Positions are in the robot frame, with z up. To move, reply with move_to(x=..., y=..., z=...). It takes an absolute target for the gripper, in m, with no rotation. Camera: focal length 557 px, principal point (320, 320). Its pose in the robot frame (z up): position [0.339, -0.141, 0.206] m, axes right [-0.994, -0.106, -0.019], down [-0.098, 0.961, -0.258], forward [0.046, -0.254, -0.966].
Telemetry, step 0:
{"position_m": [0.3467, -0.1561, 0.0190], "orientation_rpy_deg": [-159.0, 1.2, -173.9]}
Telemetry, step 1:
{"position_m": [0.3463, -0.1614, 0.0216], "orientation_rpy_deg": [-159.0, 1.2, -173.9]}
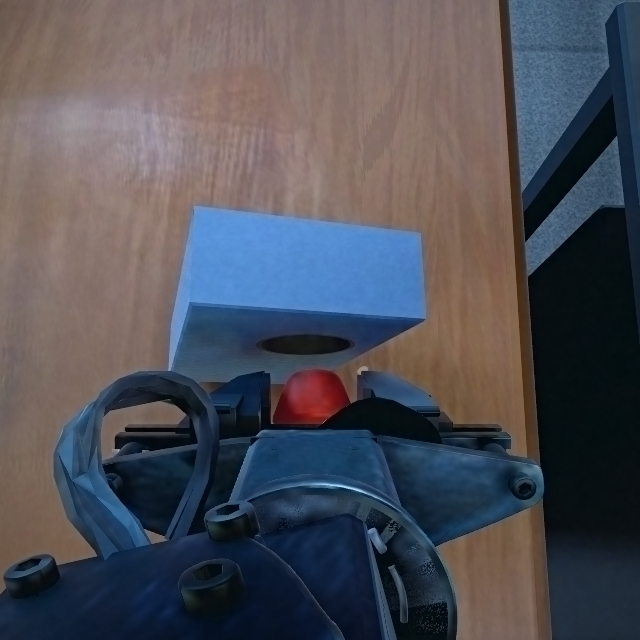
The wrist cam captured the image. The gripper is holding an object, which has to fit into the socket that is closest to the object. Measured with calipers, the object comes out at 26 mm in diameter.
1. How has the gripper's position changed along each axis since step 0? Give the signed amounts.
[-0.0004, -0.0053, 0.0026]

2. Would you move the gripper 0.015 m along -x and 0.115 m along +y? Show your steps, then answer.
Now at [0.3463, -0.1614, 0.0216]
Move by [-0.0150, 0.1150, 0.0000]
x: 0.3463 - 0.0150 = 0.3313
y: -0.1614 + 0.1150 = -0.0464
z: 0.0216 + 0.0000 = 0.0216
=> move_to(x=0.3313, y=-0.0464, z=0.0216)
